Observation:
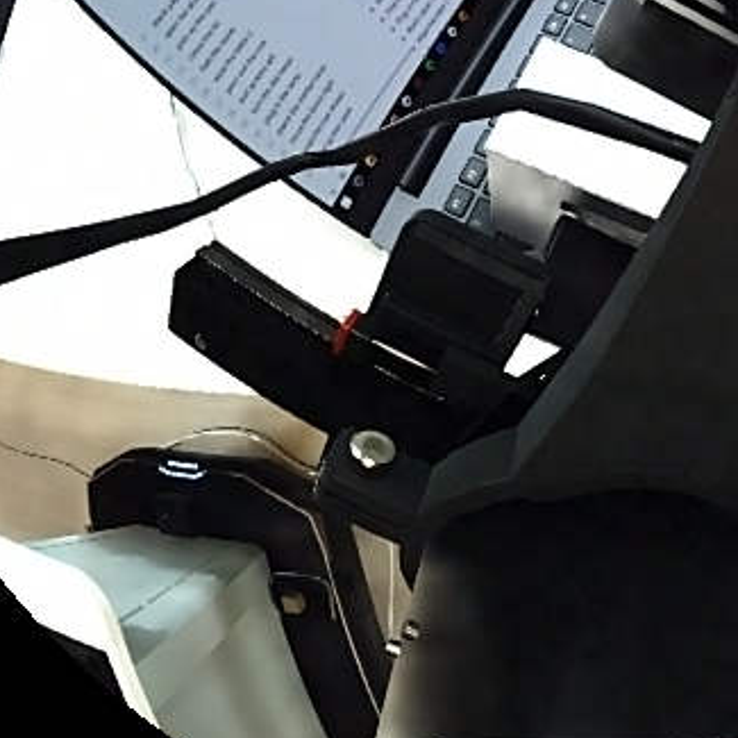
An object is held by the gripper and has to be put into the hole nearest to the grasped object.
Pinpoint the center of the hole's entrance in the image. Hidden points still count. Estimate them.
[615, 227]
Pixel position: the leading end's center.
[610, 240]
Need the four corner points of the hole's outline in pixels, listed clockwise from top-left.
[562, 199], [674, 245], [666, 251], [559, 208]
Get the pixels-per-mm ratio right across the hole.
3.1
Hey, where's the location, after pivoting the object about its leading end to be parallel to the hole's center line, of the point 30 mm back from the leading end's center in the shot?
[578, 323]
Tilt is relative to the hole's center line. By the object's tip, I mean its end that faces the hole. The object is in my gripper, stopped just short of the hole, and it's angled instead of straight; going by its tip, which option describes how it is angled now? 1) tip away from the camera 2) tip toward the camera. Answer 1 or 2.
1
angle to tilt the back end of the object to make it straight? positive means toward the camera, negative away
-7°
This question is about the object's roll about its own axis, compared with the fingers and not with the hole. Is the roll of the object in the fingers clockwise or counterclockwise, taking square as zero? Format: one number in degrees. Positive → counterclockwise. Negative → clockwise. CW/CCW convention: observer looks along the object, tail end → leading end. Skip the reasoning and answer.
-1
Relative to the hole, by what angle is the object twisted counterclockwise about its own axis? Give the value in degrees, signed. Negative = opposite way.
-9
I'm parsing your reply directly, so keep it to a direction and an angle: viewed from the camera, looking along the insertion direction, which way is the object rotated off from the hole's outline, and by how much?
clockwise 9°
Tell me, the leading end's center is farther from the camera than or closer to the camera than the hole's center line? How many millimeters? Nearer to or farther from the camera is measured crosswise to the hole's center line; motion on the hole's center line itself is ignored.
Hard to tell from this view: probably between 2.0 mm farther and 12.0 mm farther. I'd look again from closer, or from another side.
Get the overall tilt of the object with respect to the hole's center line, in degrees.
7°
